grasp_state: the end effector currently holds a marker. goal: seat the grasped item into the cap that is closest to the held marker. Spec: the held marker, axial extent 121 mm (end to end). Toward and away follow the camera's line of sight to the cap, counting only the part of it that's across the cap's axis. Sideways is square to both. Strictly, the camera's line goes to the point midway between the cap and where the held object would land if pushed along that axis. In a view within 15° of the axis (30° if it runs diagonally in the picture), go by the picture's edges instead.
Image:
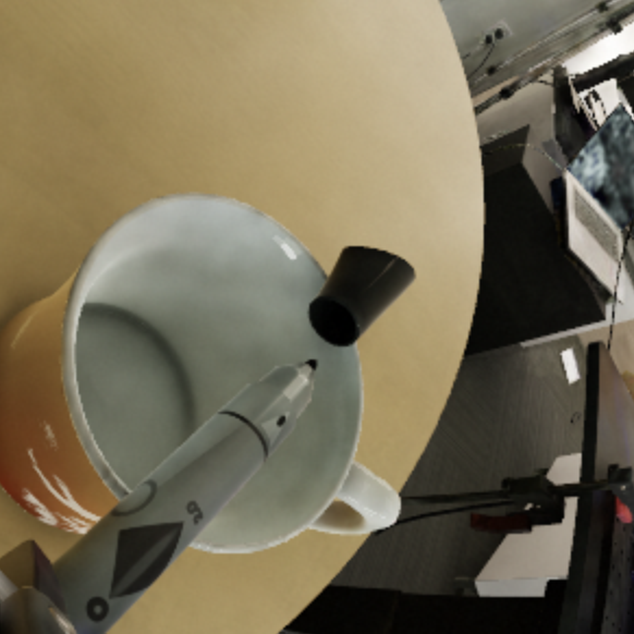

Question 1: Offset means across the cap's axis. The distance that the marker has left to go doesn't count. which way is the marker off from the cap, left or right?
right

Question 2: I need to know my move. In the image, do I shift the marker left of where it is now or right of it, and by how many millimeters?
Left of it, 3.8 mm

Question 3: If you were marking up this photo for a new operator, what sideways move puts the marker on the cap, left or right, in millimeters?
Left, 3.8 mm

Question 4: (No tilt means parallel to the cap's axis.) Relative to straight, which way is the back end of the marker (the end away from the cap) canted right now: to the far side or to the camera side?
Camera side

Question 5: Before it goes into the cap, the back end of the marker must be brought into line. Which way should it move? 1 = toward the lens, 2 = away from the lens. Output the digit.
2

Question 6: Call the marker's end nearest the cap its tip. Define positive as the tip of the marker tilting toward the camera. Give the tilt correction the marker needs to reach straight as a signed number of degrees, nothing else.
6

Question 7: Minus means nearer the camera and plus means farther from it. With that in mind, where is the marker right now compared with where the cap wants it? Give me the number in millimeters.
+3.4 mm

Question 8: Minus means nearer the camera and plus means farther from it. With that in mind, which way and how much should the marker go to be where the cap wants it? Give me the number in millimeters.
-3.4 mm

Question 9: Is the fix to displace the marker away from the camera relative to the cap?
No
